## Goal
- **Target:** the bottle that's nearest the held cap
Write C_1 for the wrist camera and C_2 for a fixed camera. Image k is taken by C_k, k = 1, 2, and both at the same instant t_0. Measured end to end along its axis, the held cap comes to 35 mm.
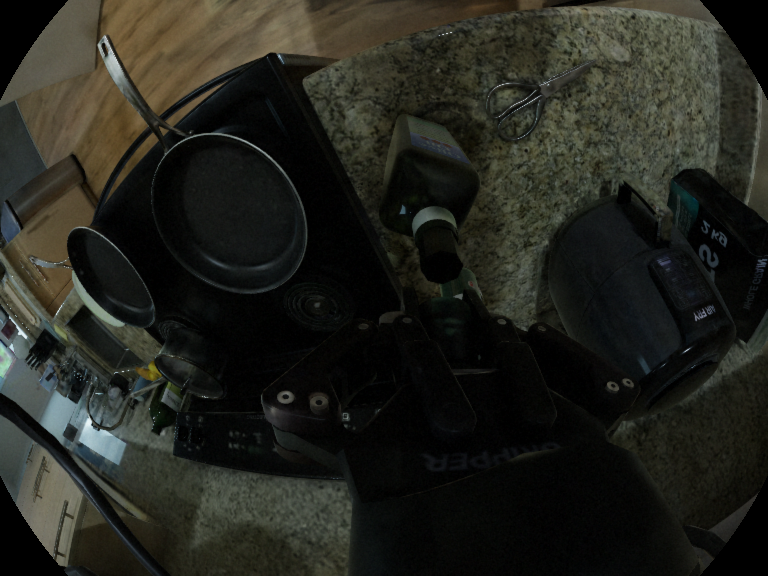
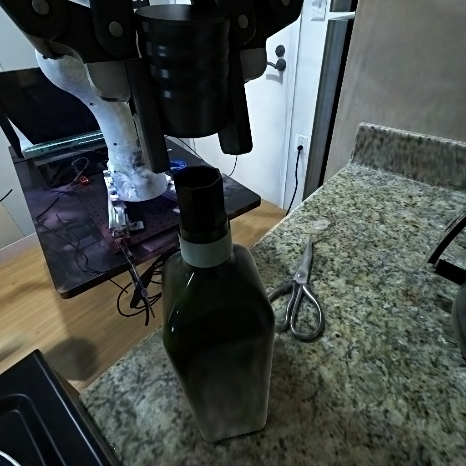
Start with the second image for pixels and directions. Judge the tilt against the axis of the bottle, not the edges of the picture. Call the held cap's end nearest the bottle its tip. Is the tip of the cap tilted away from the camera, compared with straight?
Yes
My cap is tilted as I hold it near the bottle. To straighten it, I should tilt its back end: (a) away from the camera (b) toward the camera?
a
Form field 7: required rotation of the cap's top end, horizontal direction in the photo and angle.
Left, 3°
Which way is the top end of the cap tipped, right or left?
It's tipped right.
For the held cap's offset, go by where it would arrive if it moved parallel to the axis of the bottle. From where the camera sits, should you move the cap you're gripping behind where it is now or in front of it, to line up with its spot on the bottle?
Behind
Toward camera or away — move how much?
7.9 mm away from the camera.
